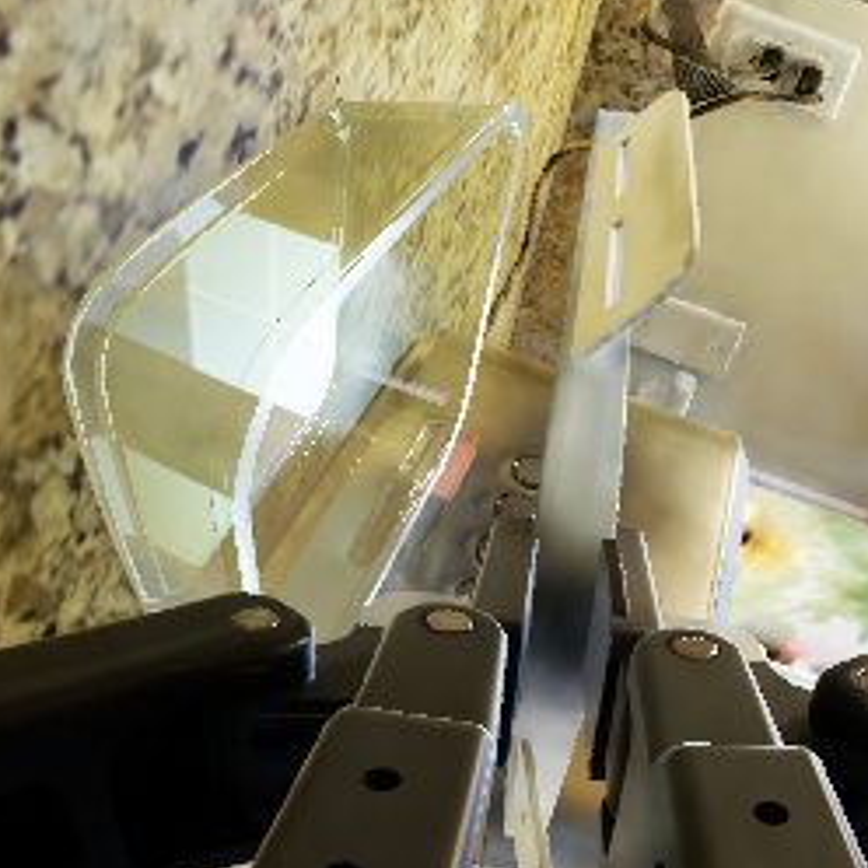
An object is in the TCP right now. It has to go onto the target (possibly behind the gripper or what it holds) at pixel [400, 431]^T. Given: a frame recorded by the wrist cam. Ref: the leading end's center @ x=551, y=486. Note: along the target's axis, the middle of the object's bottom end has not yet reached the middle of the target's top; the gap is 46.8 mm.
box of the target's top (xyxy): [210, 75, 541, 766]
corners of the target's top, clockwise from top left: x=541, y=75, x=462, y=432, x=285, y=766, x=210, y=425
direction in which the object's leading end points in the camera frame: [-0.99, -0.12, 0.05]
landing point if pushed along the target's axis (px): x=401, y=428
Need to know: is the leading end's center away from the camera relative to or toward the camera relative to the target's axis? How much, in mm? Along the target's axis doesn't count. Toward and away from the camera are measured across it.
Hard to tell from this view: somewhere between 5 mm toward and 14 mm away. A closer look or another angle would help.
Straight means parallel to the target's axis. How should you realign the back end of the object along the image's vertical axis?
Tilt it down
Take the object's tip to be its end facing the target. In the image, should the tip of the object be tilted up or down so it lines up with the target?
up
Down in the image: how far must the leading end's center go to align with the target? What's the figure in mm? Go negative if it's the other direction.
1
